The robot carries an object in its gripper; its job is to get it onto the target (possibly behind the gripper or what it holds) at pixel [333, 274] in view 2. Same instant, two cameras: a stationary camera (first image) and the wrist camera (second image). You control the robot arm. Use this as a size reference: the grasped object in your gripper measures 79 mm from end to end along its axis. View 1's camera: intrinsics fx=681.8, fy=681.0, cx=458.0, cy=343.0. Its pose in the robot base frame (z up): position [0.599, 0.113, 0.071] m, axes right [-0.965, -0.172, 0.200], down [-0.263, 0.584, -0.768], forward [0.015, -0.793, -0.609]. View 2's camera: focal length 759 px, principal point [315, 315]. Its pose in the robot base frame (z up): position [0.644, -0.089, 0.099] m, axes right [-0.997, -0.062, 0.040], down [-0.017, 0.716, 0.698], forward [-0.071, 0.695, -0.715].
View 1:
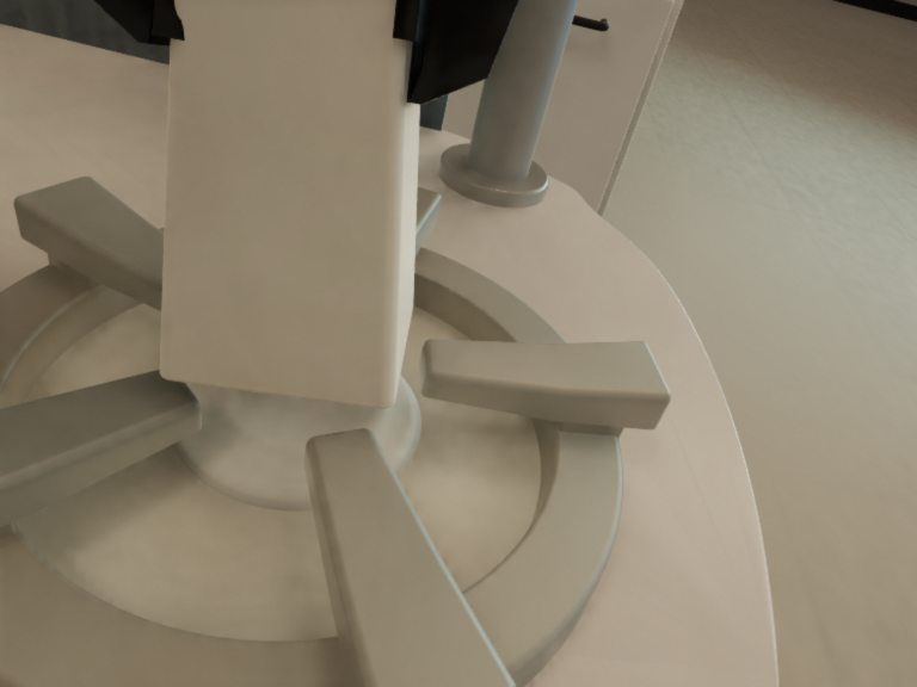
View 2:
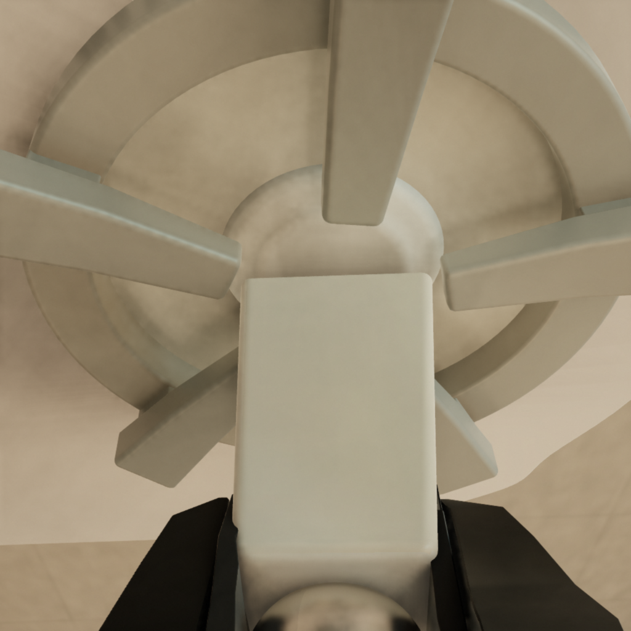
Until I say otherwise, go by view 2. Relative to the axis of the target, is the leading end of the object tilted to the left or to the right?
Right

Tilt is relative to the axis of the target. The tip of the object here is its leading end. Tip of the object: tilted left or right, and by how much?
Right by 3.4°

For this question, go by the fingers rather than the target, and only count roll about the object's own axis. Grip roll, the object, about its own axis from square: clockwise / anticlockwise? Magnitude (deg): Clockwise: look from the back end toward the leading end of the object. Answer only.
Anticlockwise, 0.8°

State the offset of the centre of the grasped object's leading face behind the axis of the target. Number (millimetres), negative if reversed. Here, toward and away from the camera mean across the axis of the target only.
+4.6

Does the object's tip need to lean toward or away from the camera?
It needs to lean toward the camera.

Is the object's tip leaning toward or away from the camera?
It's leaning away from the camera.
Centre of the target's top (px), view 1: [302, 391]
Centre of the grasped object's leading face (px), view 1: [302, 337]
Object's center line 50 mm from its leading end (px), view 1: [312, 27]
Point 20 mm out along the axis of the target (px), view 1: [309, 309]
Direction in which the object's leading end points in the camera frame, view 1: [-0.14, 0.85, 0.51]
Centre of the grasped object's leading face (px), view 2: [339, 347]
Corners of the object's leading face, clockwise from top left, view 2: [240, 277], [432, 270], [426, 410], [260, 413]
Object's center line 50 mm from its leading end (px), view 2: [337, 561]
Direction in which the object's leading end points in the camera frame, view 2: [0.03, -0.61, 0.79]
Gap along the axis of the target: 17.3 mm
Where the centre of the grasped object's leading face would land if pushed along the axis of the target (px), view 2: [334, 290]
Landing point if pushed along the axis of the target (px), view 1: [296, 407]

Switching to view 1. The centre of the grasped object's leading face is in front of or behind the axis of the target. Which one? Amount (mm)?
In front, 4.5 mm

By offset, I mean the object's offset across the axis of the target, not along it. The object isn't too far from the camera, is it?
No, it isn't.
